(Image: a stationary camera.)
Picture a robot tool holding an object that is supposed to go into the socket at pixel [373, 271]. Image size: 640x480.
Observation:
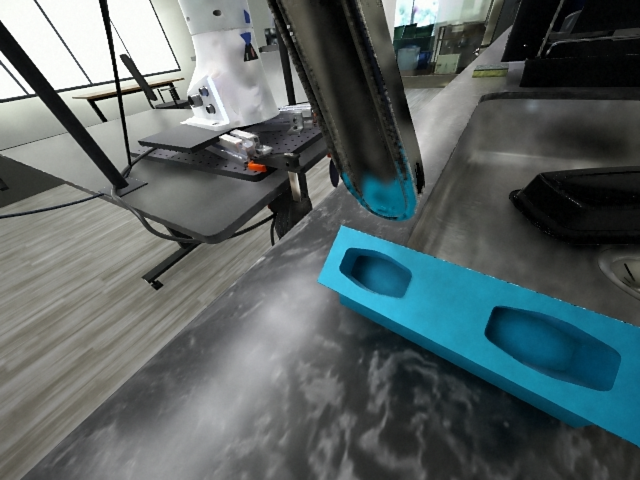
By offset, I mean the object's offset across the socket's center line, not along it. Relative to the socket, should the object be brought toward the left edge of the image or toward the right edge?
It should be brought toward the left edge.
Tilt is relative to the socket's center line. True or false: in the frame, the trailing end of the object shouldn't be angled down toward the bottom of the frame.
False
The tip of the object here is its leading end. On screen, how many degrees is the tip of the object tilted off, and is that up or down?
4°, down
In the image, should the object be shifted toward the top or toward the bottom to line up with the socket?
Toward the bottom
